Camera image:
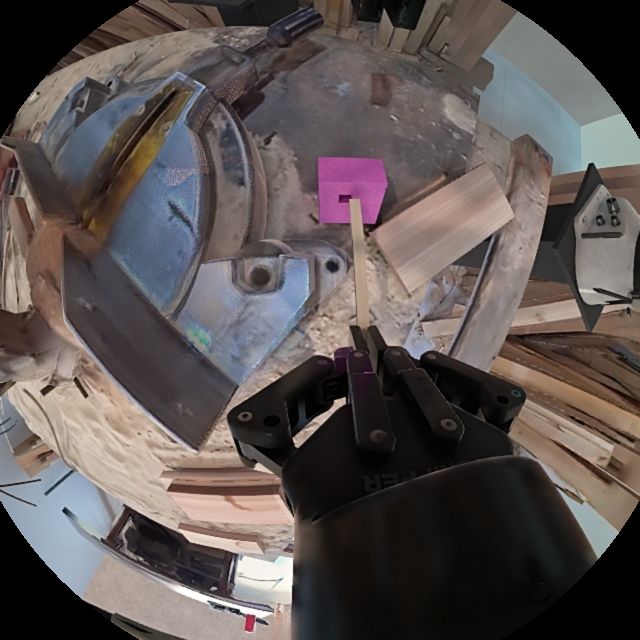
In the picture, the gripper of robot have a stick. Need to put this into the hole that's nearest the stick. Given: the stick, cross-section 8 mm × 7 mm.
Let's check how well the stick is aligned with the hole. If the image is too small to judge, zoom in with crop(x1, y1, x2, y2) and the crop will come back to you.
crop(290, 150, 390, 250)
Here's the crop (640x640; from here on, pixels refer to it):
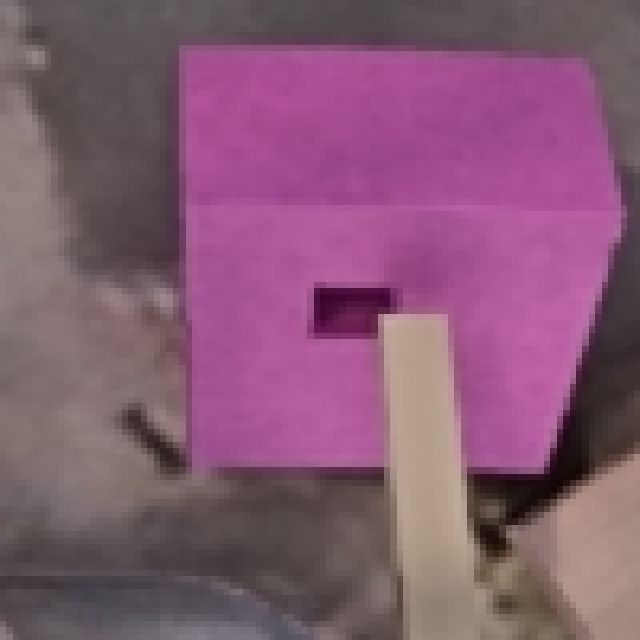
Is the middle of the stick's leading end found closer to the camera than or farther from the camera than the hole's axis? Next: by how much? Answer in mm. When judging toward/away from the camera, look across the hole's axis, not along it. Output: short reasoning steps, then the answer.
Leading end at [410, 329], hole at [355, 312]
Gap along the axis ≈ 7.9 mm
Pushed straight in, it lands at [405, 283]
Its miss has a component of 24.8 px closer to the camera
Scale that way ≈ 5.1 px/mm
Offset = 24.8 / 5.1 = 4.9 mm
=> closer, 4.9 mm
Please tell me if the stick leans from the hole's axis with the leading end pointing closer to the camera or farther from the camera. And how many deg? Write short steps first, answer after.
If it were straight, the stick would be seen about 50° from end-on
It's seen about 55° from end-on
Its rear end leans 55 - 50 = 5° farther from the camera, so its leading end points closer to the camera
=> closer, 5 deg
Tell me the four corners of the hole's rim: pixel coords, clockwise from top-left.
[313, 285], [403, 286], [395, 337], [309, 336]
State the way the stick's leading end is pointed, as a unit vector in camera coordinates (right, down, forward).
[-0.02, -0.99, 0.14]
